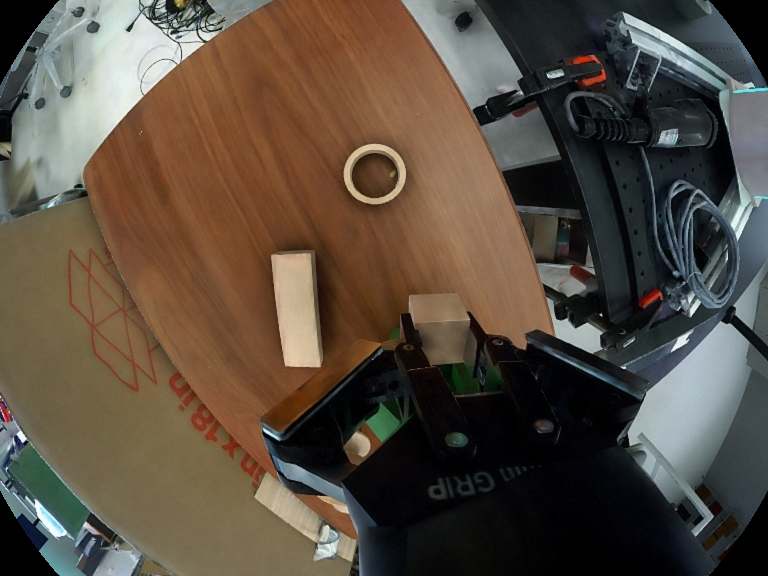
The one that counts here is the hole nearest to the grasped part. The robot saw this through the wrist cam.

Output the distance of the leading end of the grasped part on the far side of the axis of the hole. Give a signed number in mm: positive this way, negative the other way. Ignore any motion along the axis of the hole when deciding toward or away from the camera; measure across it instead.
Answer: 7.9
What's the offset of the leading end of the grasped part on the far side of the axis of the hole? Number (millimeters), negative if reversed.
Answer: 7.9
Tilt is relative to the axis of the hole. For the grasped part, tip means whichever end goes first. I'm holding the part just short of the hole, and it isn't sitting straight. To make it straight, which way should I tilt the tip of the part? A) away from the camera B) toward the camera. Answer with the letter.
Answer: B
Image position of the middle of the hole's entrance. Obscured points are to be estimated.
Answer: (432, 377)
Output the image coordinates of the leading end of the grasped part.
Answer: (434, 348)
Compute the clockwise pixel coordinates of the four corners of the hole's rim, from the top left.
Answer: (402, 363), (453, 361), (466, 392), (406, 395)
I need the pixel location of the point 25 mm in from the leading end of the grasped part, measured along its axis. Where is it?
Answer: (437, 311)
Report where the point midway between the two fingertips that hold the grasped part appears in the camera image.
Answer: (434, 327)
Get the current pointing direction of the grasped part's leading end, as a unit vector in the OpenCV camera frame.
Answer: [0.02, 0.89, 0.45]
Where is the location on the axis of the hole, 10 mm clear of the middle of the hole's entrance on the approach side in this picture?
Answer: (433, 362)
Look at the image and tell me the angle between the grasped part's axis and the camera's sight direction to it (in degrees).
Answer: 52°
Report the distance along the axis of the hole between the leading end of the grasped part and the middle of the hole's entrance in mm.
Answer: 14.6 mm
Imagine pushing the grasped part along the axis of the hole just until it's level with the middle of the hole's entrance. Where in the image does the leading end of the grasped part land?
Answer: (432, 369)
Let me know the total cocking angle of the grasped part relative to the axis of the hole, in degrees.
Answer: 10°
